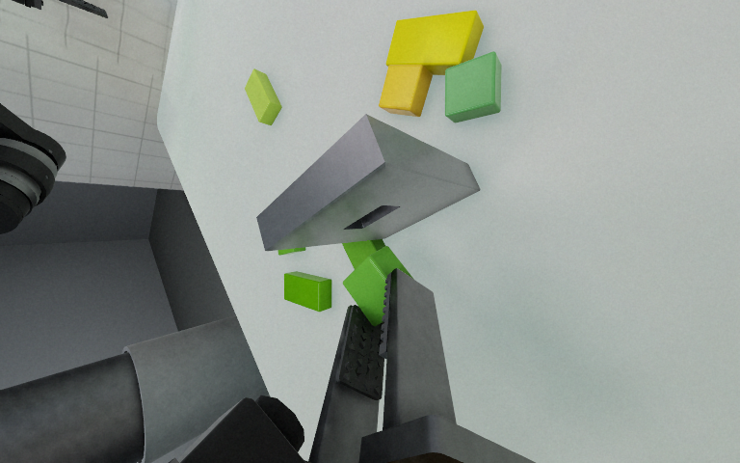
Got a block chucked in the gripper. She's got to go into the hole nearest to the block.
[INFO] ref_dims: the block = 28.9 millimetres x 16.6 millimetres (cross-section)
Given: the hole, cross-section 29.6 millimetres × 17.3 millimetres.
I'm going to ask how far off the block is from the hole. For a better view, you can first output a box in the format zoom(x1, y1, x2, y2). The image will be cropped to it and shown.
zoom(310, 170, 500, 360)
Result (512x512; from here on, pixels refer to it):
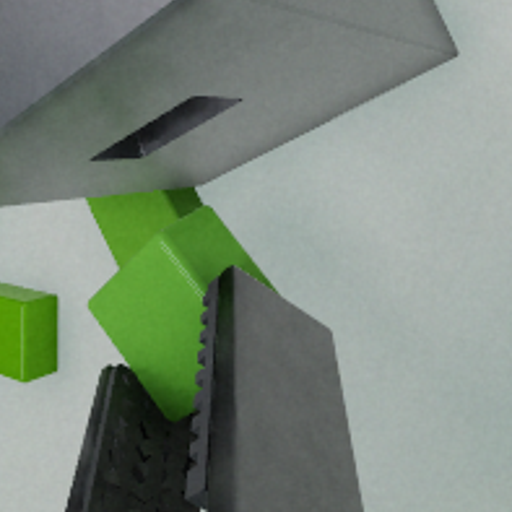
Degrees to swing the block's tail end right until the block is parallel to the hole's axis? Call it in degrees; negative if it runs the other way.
-18.0
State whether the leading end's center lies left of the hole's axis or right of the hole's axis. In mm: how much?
11.8 mm left
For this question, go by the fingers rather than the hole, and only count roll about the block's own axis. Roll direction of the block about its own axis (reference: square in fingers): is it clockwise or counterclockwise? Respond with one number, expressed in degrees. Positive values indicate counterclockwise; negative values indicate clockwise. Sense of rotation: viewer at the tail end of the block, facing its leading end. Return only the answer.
8.2
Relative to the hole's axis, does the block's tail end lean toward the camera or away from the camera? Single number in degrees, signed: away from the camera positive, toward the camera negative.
-0.1
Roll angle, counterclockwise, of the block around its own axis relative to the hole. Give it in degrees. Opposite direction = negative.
6.9
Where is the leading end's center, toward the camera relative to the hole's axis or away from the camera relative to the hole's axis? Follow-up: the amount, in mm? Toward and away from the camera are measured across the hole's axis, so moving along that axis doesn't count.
1.7 mm away
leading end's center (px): (144, 253)
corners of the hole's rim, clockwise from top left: (86, 161), (193, 95), (245, 98), (141, 158)
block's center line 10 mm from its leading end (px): (175, 295)
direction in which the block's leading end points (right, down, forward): [-0.60, -0.77, 0.20]
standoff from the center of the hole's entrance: 21.7 mm
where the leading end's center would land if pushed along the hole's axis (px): (109, 151)
